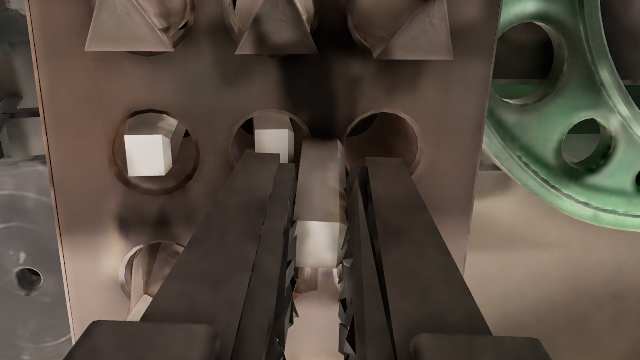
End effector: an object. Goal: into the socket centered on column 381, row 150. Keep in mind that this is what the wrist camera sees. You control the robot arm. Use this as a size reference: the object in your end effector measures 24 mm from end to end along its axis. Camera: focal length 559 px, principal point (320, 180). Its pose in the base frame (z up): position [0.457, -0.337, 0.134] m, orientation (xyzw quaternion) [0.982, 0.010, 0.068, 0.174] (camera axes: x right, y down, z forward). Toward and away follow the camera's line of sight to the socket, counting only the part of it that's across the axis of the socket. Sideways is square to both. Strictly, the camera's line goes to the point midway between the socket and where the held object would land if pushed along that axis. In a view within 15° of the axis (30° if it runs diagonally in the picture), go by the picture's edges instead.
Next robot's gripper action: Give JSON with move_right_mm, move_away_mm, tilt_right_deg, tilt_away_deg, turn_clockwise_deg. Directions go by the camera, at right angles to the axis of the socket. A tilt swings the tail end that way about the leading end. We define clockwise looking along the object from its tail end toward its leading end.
{"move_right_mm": 7.9, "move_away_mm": 5.0, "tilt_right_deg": 11, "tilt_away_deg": -1, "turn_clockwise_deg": 0}
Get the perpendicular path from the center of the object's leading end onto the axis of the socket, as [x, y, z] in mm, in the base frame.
[9.3, 0.2, 0.0]
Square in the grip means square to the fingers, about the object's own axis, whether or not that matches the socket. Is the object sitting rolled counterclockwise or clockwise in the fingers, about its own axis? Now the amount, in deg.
Clockwise, 1°
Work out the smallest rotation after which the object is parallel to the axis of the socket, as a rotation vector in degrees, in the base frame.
[-7, 8, 0]
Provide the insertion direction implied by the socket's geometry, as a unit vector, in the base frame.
[0.00, 0.00, -1.00]
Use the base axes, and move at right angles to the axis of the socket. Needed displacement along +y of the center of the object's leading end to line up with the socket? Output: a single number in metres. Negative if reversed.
0.000
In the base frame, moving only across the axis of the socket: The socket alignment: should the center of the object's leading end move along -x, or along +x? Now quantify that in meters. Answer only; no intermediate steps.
+x, 0.009 m
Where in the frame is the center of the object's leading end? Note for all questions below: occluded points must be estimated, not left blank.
(322, 156)
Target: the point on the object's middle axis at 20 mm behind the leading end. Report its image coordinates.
(319, 228)
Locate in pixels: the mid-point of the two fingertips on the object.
(320, 215)
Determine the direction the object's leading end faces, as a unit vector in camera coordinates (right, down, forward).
[0.02, -0.45, 0.89]
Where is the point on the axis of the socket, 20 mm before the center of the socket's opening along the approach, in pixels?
(420, 200)
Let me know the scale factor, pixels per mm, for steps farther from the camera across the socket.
6.1
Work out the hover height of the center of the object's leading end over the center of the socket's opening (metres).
0.002 m
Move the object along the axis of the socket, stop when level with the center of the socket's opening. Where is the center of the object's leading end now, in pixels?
(321, 152)
